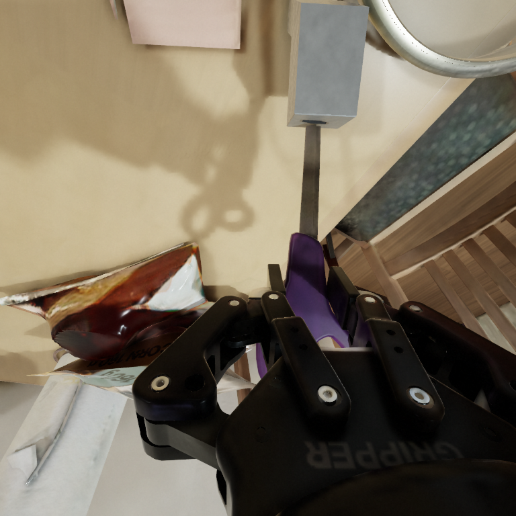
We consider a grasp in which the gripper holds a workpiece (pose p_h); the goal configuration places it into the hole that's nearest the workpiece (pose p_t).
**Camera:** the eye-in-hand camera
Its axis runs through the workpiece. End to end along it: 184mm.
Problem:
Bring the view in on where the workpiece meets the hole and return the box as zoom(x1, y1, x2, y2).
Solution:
zoom(250, 90, 360, 200)
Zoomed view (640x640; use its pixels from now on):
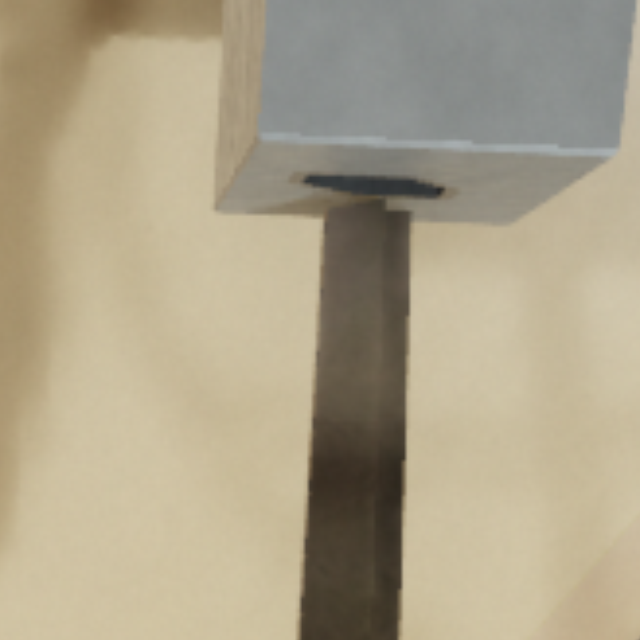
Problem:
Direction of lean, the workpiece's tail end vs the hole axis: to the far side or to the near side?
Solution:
Near side
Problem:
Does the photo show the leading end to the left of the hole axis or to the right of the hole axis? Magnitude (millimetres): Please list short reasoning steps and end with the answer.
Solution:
Leading end at (368, 201), hole at (374, 186)
Gap along the axis ≈ 0.5 mm
Pushed straight in, it lands at (368, 195)
Its miss has a component of 5.0 px left
Scale that way ≈ 10.09 px/mm
Offset = 5.0 / 10.09 = 0.5 mm
=> Left, 0.5 mm
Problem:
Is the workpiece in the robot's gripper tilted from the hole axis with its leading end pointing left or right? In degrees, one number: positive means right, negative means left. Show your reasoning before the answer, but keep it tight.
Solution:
Leading end at (368, 201)
30 mm back along its center line: (356, 506)
If it were straight, that would be at (343, 508)
The difference has a component of 12.8 px right
At about 9.56 px/mm, that's 12.8 / 9.56 = 1.3 mm
Its tail end leans asin(1.3 / 30) = 2° that way, so its leading end points left
=> -2
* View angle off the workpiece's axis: 73°
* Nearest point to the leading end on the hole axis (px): (373, 192)
